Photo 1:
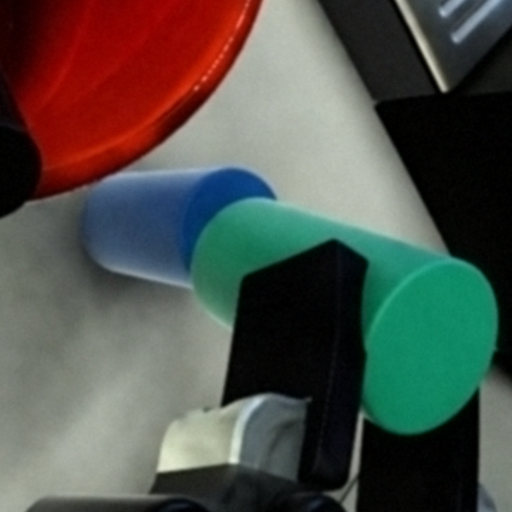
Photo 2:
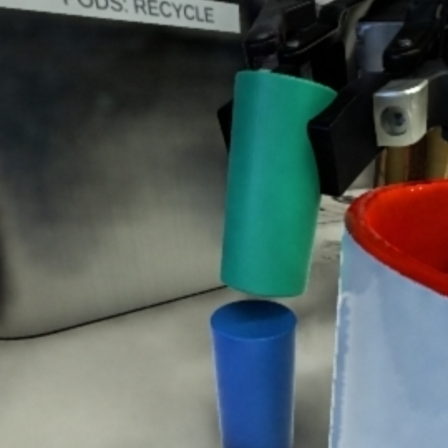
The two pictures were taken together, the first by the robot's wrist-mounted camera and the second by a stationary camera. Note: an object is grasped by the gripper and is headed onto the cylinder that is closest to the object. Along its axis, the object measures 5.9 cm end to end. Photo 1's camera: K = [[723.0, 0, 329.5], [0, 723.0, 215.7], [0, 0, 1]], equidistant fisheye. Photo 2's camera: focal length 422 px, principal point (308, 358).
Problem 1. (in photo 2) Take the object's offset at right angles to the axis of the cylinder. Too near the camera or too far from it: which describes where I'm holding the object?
Too far from it.
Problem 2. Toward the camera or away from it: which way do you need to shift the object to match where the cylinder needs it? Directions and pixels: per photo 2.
Toward
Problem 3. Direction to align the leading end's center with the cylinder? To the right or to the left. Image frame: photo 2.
Left
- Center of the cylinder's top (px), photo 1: (234, 231)
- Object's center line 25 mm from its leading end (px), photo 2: (273, 208)
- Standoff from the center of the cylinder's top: 9.5 mm
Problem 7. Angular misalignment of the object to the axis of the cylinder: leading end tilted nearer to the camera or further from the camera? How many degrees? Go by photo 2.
8° nearer
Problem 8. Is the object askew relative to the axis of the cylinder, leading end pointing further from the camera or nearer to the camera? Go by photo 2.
Nearer
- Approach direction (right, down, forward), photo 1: [-0.66, -0.03, 0.75]
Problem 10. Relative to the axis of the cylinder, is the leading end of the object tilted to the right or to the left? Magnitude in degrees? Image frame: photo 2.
7° left
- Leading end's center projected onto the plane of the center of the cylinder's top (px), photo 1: (226, 259)
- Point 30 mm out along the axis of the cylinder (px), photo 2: (252, 229)
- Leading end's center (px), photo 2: (263, 284)
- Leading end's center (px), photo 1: (250, 263)
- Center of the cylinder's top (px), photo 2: (254, 317)
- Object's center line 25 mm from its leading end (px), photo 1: (314, 294)
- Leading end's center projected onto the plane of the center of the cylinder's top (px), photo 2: (263, 309)
